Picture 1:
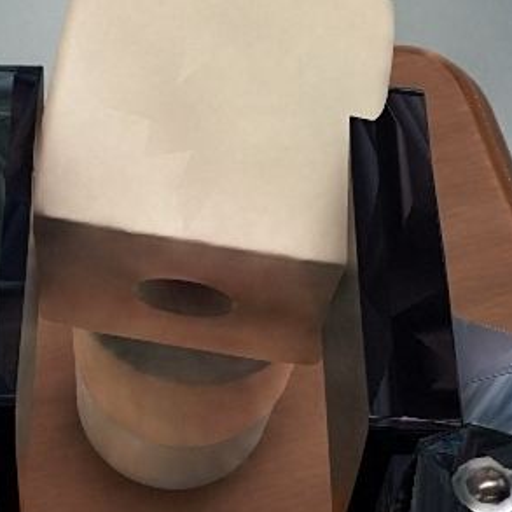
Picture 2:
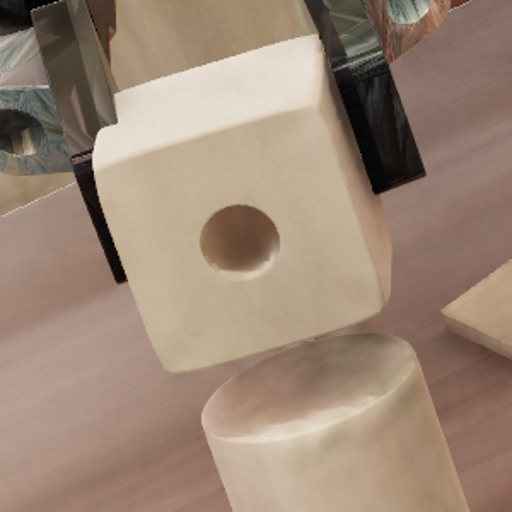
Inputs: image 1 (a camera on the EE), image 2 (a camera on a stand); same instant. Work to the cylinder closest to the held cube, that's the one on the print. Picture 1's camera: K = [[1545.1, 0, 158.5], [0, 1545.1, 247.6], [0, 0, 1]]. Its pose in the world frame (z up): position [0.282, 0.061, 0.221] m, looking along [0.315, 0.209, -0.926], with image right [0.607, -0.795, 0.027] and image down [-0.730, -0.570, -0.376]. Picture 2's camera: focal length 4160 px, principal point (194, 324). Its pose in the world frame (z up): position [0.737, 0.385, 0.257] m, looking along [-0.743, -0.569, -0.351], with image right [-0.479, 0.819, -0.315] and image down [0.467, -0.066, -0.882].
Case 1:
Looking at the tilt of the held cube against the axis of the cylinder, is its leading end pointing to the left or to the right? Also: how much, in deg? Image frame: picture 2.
0°
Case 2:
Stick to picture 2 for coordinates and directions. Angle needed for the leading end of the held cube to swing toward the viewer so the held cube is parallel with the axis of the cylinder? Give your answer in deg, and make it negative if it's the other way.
-1
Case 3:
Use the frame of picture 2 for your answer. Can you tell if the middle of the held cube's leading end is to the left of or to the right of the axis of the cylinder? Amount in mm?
0.1 mm right
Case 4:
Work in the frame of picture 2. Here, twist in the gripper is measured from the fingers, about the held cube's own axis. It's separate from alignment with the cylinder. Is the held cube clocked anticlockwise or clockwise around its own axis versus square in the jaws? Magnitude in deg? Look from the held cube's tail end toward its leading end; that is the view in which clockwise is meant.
8° clockwise
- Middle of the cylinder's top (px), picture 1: (195, 259)
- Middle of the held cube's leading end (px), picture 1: (199, 224)
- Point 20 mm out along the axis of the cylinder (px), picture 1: (205, 186)
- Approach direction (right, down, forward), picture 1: [-0.03, 0.38, 0.93]
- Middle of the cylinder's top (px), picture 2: (306, 384)
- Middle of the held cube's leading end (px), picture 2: (281, 309)
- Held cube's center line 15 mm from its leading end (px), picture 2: (244, 203)
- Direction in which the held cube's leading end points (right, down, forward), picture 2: [0.32, 0.89, 0.34]
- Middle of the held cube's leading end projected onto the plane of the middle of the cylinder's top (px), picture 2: (307, 383)
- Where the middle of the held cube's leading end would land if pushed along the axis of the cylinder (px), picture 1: (194, 261)
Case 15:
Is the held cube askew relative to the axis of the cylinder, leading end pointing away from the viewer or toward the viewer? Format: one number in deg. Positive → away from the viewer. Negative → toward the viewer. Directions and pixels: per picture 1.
1
